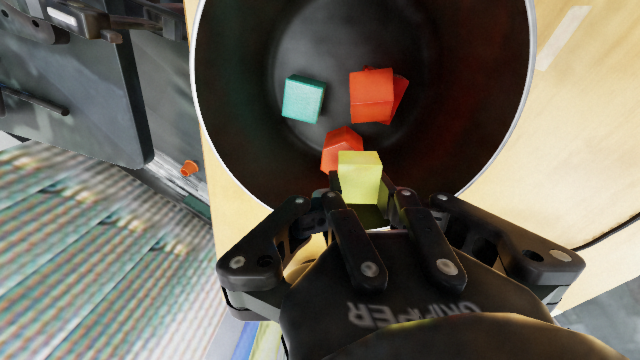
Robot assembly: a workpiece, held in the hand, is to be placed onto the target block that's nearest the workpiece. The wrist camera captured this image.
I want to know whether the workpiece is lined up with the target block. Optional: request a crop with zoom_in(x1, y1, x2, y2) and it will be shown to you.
zoom_in(320, 120, 440, 240)
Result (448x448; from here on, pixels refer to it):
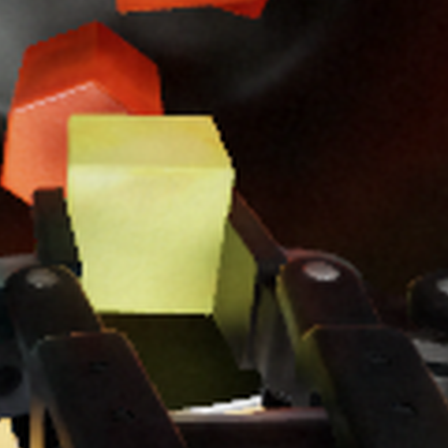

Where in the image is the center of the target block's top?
[79, 160]

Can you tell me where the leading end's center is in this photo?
[134, 182]

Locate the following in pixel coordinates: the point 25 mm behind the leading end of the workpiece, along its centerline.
[143, 237]

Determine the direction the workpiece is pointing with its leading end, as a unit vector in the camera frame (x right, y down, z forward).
[0.08, -0.49, 0.87]

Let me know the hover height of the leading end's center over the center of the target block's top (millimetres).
12.9 mm

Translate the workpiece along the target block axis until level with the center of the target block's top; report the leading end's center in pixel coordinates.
[133, 154]

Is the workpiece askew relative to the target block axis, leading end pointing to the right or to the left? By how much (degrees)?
left, 3°

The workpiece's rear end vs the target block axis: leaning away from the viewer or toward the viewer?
toward

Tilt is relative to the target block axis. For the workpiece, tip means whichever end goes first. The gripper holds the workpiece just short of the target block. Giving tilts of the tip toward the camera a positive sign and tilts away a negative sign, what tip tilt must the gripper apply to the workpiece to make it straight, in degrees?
+5°

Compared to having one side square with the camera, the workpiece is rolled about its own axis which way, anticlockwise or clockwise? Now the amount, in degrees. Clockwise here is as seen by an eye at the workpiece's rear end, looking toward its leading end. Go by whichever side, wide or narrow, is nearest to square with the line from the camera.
clockwise, 12°

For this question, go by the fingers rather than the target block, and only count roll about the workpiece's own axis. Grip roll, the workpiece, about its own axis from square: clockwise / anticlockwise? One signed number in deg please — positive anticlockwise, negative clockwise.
0
